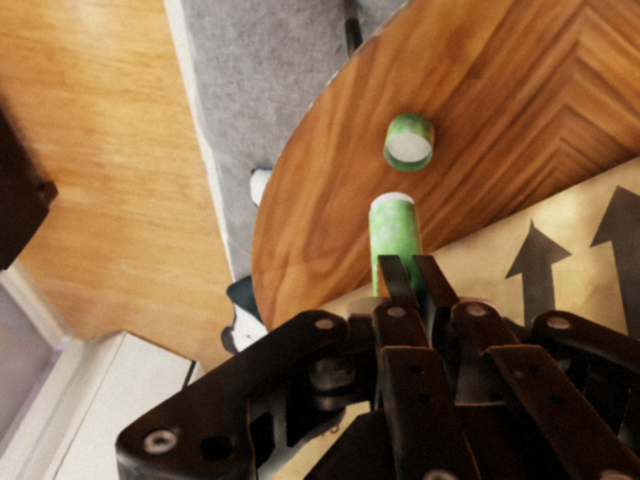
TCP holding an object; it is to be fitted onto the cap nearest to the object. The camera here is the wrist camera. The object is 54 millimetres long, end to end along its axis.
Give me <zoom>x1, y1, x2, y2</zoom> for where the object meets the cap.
<zoom>310, 90, 510, 290</zoom>
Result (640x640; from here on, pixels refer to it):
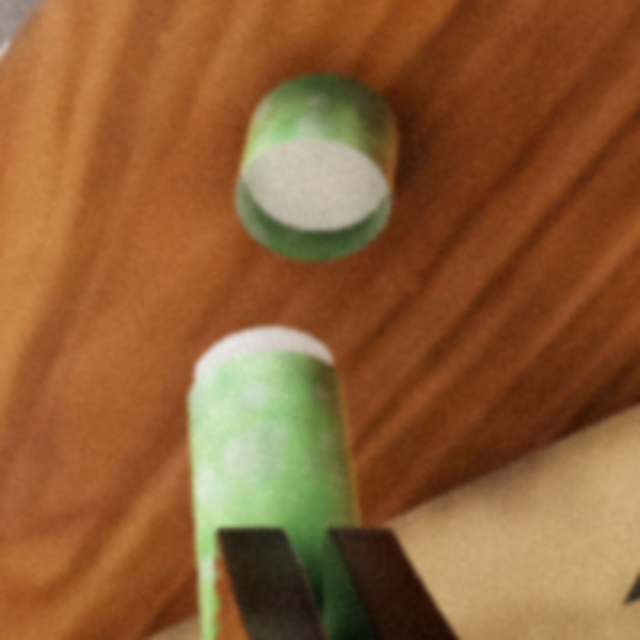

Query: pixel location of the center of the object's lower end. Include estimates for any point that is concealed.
(262, 363)

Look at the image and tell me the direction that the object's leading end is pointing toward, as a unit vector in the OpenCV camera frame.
[-0.01, -0.86, 0.51]

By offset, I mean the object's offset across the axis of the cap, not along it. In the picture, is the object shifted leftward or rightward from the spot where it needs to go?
It's shifted leftward.

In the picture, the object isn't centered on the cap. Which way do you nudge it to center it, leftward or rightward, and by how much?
Rightward, 3 mm

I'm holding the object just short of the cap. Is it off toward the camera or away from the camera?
It's off away from the camera.

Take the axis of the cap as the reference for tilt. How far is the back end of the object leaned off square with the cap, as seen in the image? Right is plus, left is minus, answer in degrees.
13°

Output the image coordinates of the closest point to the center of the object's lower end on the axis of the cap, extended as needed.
(298, 289)

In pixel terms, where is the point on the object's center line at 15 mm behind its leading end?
(273, 471)

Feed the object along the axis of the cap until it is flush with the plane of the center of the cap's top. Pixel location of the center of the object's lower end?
(281, 251)

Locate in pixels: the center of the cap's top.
(316, 177)

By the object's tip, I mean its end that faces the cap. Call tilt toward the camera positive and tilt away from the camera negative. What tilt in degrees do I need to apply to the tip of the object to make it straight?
-10°

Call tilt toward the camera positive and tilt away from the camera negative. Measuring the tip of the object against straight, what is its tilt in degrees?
+10°

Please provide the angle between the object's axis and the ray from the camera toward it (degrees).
55

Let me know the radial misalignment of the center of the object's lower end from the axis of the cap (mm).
13
